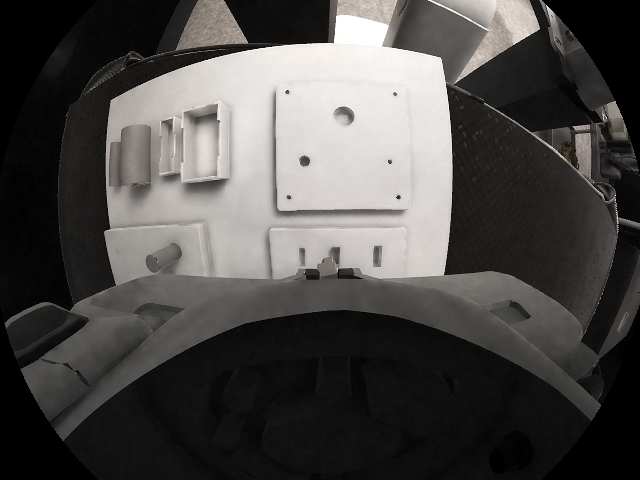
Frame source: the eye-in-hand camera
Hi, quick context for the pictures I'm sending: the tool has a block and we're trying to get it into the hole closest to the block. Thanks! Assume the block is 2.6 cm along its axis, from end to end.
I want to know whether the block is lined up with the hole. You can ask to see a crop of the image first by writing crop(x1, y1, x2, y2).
crop(290, 210, 390, 310)
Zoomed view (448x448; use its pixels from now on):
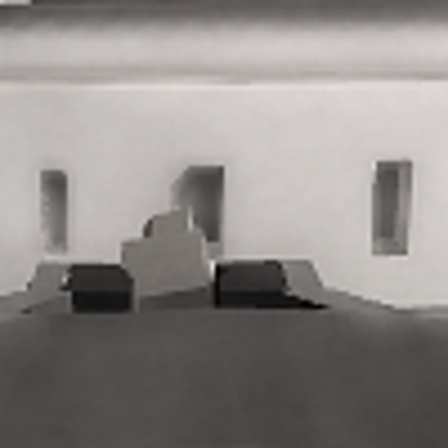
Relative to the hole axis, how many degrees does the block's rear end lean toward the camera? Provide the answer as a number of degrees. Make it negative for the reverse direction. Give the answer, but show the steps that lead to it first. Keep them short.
If it were straight, the block would be seen about 21° from end-on
It's seen about 33° from end-on
Its rear end leans 33 - 21 = 12° away from the camera, so its leading end points toward the camera
So: -12
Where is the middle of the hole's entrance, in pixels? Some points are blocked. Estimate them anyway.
[197, 214]
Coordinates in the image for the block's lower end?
[174, 255]
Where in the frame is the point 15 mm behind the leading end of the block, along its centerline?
[175, 308]
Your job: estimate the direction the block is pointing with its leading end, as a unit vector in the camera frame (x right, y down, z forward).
[0.02, -0.44, 0.90]
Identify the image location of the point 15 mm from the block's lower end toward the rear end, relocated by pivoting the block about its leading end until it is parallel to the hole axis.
[177, 290]
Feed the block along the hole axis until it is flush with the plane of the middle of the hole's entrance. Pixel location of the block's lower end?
[171, 209]
